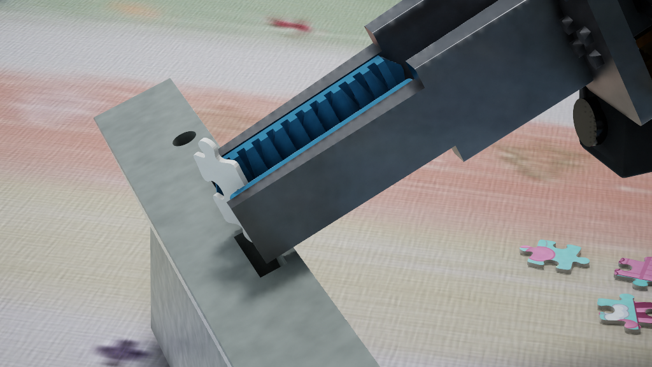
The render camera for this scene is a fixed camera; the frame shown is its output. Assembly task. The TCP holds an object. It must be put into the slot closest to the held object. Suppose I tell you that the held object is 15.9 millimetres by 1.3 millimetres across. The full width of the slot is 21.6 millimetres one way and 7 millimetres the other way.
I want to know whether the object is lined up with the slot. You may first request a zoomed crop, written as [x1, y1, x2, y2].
[100, 60, 340, 300]
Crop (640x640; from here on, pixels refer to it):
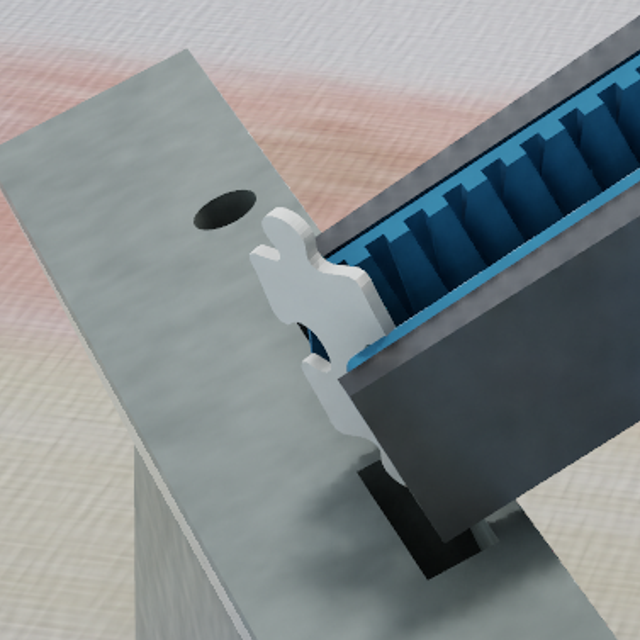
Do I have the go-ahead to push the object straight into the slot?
Not yet. Roll the object 25 degrees clockwise, as seen from its back end. Then guide it straight in.
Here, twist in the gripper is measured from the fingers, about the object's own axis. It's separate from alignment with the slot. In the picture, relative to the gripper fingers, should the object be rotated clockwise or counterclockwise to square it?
It should be rotated clockwise.
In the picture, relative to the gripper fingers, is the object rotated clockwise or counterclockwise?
It's rotated counterclockwise.
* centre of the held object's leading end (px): (416, 484)
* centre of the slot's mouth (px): (426, 505)
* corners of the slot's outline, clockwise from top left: (356, 472), (425, 435), (500, 541), (427, 580)
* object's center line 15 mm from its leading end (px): (348, 348)
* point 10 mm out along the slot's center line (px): (382, 415)
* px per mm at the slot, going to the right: 11.5
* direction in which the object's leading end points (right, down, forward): [0.36, 0.79, 0.50]
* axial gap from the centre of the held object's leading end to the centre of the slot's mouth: 2.1 mm
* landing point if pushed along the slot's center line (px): (426, 503)
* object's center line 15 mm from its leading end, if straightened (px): (350, 347)
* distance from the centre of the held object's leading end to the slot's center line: 0.4 mm
